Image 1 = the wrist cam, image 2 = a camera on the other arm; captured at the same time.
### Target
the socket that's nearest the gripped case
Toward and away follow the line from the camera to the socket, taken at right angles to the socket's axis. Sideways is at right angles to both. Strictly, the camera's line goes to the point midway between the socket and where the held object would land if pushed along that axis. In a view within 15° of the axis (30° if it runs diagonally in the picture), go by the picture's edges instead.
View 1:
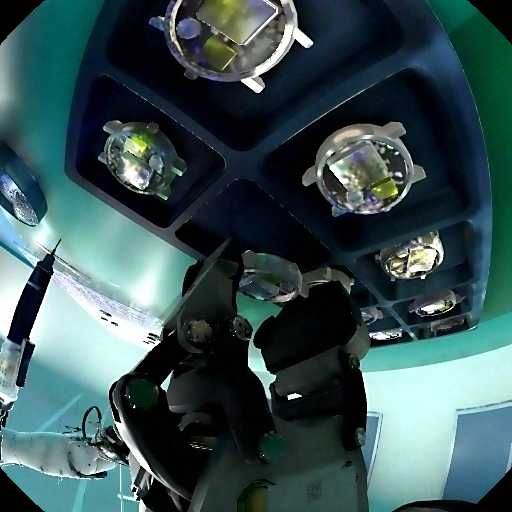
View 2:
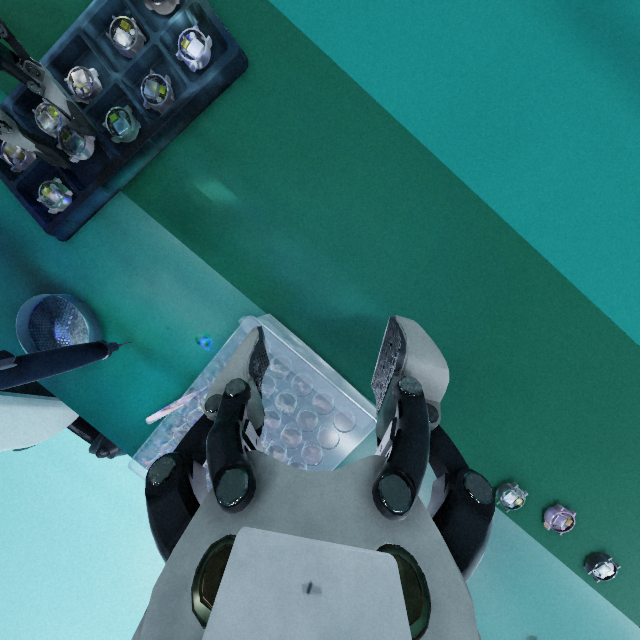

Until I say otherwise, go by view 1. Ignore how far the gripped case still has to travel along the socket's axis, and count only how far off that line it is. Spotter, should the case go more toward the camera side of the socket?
Yes
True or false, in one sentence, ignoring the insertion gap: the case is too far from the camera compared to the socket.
True, it is too far from the camera.
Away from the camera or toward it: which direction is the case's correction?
Toward the camera.
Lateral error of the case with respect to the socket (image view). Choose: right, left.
Right
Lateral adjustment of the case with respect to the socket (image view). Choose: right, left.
Left
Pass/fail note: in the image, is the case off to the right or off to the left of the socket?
Off to the right
